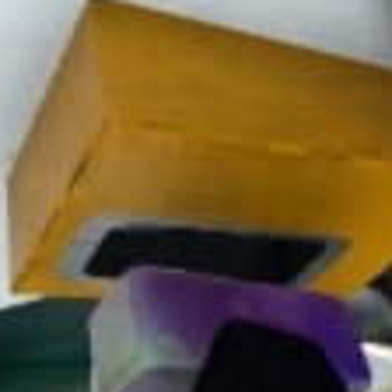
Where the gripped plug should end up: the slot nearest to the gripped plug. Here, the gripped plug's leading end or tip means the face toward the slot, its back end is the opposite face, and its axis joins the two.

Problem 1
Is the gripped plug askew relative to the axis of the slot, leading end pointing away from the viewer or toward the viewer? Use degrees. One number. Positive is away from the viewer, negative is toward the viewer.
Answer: 6
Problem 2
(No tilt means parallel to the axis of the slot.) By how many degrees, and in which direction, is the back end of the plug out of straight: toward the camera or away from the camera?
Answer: 6°, toward the camera
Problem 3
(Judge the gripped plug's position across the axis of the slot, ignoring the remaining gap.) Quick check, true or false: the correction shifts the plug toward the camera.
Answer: False
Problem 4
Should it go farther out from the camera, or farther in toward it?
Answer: Farther out from the camera, 4.5 mm.
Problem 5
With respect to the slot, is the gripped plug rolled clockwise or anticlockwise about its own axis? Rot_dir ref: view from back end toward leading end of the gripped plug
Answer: clockwise
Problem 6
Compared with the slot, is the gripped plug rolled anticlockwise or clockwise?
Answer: clockwise
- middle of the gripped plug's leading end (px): (221, 300)
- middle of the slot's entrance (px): (210, 259)
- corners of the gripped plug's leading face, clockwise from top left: (127, 255), (344, 289), (294, 336), (85, 313)
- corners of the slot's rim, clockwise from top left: (114, 221), (334, 242), (285, 288), (77, 276)
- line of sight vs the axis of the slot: 62 degrees
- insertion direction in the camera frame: [-0.19, -0.79, 0.58]
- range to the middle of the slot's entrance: 11.6 cm
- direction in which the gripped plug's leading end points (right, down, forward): [-0.20, -0.73, 0.66]
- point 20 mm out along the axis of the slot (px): (236, 380)
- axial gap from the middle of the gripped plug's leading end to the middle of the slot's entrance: 9.5 mm
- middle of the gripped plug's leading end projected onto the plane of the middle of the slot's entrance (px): (209, 245)
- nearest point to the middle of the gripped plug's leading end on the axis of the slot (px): (222, 313)
